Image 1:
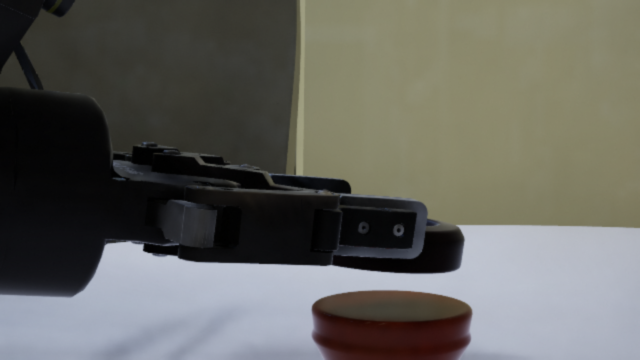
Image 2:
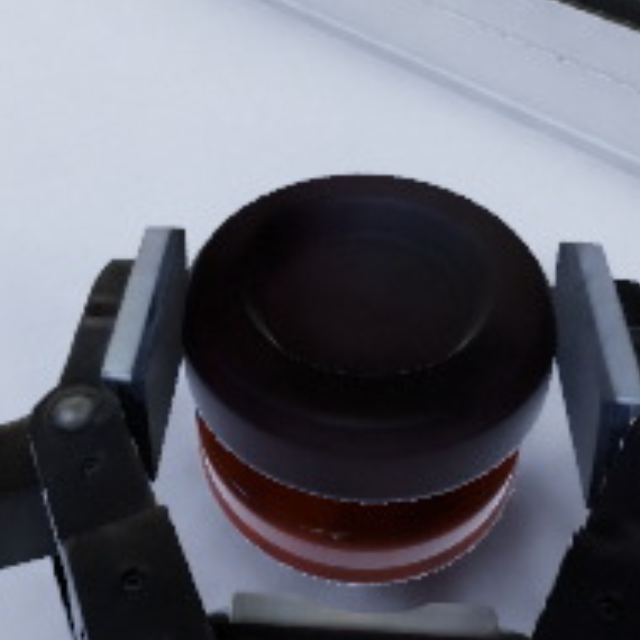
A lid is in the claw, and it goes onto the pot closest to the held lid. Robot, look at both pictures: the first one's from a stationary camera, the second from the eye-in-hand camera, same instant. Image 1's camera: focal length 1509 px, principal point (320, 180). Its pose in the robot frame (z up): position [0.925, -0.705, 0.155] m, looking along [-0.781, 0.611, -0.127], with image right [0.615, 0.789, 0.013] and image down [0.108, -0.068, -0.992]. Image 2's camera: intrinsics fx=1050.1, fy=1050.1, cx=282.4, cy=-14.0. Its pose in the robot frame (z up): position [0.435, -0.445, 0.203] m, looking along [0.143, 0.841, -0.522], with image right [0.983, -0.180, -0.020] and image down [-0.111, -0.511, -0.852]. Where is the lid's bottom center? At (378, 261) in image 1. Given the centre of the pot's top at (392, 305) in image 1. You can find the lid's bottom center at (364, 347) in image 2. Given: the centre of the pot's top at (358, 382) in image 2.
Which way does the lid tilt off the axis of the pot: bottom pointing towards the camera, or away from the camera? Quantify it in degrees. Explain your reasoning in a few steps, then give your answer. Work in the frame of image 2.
If it were straight, the lid would be seen about 40° from end-on
It's seen about 44° from end-on
Its tail end leans 44 - 40 = 4° away from the camera, so its bottom points towards the camera
Answer: towards, 4°
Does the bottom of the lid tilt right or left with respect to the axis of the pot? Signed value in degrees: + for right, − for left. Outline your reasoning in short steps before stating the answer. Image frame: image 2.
Bottom at (364, 347)
10 mm back along its center line: (365, 306)
If it were straight, that would be at (366, 309)
The difference has a component of 0.8 px left
At about 5.63 px/mm, that's 0.8 / 5.63 = 0.1 mm
Its tail end leans asin(0.1 / 10) = 1° that way, so its bottom points right
Answer: 1
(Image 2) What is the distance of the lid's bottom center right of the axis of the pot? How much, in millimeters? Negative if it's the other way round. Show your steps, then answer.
Bottom at (364, 347), pot at (358, 382)
Gap along the axis ≈ 18.7 mm
Pushed straight on, it lands at (362, 413)
Its miss has a component of 5.3 px right
Scale that way ≈ 5.15 px/mm
Offset = 5.3 / 5.15 = 1.0 mm
Answer: 1.0
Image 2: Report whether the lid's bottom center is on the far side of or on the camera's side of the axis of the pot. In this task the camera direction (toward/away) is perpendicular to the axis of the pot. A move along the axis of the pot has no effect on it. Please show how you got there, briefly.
Image 2: bottom at (364, 347), pot at (358, 382)
Image 1: bottom at (378, 261), pot at (392, 305)
Let g be the gap along the axis, d the offset away from image 2's camera, and s the offset to the right in image 2
s ≈ 1.0 mm
In image 2 it looks 6.0 mm out along the axis: 0.61 g + 0.79 d = 6.0
In image 1 it looks 17.5 mm out along the axis: 0.98 g + 0.09 d - 0.19 s = 17.5
Solving: g = 18.7 mm, d = -6.8 mm
Answer: camera's side
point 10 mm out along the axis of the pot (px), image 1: (392, 280)
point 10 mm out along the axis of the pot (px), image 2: (359, 348)
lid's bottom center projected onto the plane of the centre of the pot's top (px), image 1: (377, 306)
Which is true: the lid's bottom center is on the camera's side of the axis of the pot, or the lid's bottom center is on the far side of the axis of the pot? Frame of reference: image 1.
camera's side
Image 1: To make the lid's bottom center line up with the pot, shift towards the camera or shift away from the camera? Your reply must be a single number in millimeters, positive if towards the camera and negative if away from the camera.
-3.9
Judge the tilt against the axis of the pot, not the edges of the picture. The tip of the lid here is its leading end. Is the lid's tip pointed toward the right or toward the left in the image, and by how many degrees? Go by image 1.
Toward the left, 4°
